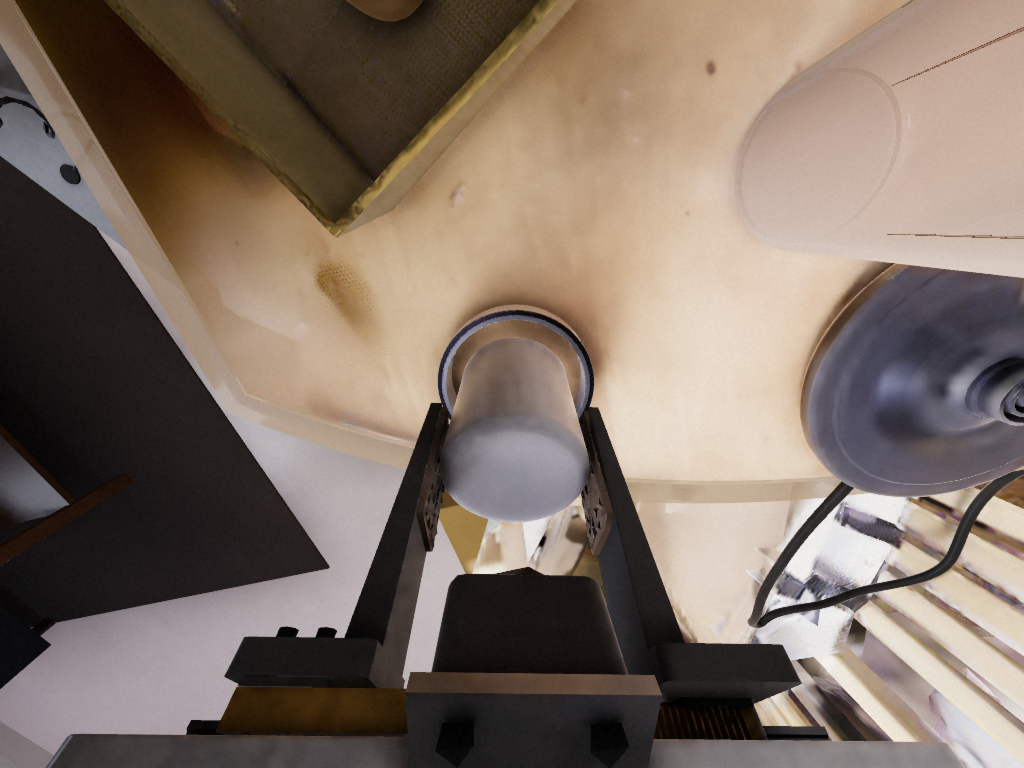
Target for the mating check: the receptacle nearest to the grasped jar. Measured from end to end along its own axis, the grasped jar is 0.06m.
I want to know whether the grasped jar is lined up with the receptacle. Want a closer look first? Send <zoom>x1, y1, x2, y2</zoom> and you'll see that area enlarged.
<zoom>340, 180, 660, 500</zoom>
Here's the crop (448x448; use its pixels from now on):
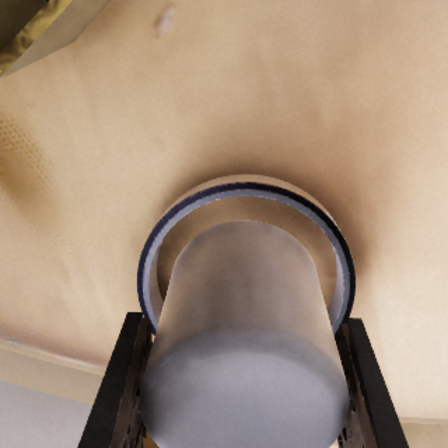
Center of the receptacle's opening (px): (245, 292)
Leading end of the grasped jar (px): (244, 284)
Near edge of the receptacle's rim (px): (250, 195)
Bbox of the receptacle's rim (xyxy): [149, 196, 341, 373]
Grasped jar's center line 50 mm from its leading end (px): (244, 390)
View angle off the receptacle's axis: 24°
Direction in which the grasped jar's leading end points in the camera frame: [0.01, -0.55, 0.84]
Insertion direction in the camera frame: [0.03, -0.39, 0.92]
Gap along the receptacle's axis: 7.3 mm
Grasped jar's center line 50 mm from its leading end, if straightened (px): (240, 362)
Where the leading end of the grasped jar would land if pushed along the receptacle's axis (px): (244, 276)

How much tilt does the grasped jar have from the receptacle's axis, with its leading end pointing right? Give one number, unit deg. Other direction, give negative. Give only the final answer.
-1

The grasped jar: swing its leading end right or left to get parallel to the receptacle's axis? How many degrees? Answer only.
Right, 1°

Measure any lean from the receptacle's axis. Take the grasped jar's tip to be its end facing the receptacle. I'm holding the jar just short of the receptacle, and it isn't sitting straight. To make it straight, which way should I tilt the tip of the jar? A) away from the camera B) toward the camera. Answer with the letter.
A

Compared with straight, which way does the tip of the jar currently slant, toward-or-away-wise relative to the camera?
Toward the camera

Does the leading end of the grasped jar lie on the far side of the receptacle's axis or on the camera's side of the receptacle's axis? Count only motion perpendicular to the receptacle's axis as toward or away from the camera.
Camera's side
